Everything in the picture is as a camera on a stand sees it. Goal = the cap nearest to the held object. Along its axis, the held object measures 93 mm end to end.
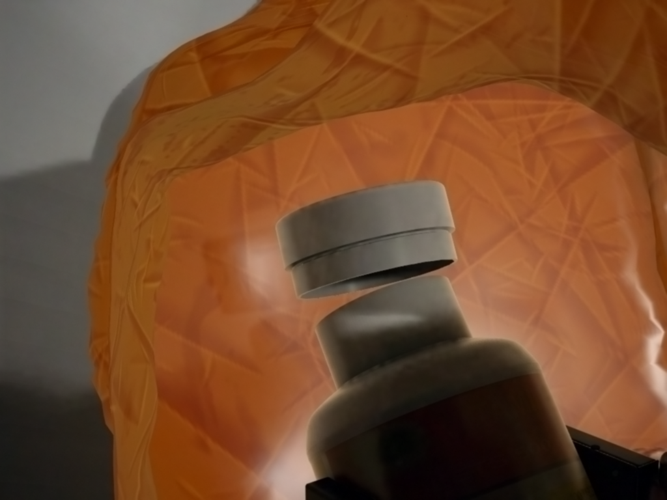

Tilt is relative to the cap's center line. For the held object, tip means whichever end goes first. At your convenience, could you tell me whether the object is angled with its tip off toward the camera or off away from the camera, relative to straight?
Away

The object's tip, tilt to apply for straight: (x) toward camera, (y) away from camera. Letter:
x

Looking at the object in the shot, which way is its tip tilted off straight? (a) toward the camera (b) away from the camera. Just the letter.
b

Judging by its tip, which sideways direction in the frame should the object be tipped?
Right
